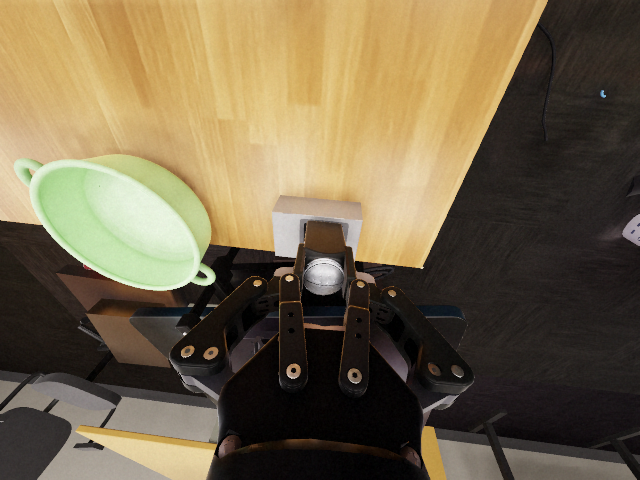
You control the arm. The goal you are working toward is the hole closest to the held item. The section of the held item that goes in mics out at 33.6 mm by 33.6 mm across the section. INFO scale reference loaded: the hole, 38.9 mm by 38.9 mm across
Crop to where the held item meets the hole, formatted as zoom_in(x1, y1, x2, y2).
zoom_in(260, 170, 410, 320)
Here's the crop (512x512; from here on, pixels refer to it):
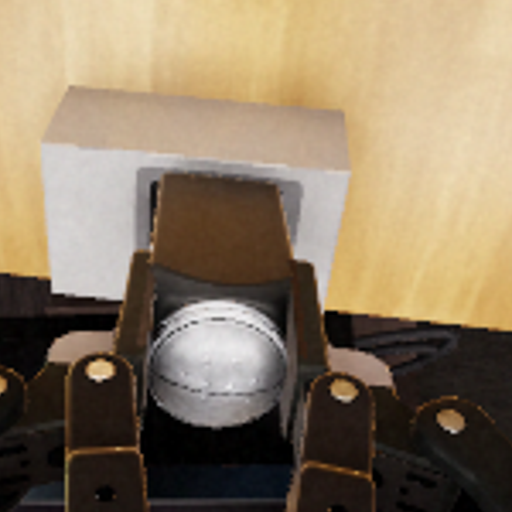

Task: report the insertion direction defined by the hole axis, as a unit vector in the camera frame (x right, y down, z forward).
[0.09, -0.60, 0.80]

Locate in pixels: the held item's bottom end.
(213, 228)

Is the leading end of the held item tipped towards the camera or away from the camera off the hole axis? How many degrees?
8° away

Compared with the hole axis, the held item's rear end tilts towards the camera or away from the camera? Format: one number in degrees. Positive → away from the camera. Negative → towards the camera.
-8

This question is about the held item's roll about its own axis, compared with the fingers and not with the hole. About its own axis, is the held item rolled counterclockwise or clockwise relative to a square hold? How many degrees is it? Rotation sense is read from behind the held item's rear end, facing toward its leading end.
2° clockwise

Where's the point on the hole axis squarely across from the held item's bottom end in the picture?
(213, 247)

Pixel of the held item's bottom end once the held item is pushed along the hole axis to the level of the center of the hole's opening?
(214, 221)

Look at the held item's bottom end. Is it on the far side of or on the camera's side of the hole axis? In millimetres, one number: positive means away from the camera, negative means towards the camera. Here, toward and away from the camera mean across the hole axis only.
-6.9

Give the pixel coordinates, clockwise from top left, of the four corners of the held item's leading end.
(160, 169), (280, 181), (262, 283), (150, 272)

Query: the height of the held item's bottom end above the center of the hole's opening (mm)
3.5

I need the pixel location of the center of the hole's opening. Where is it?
(214, 240)

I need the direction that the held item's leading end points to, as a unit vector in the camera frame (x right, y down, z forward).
[0.00, -0.49, 0.87]

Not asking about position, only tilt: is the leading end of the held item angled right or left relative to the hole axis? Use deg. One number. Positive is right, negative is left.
-4
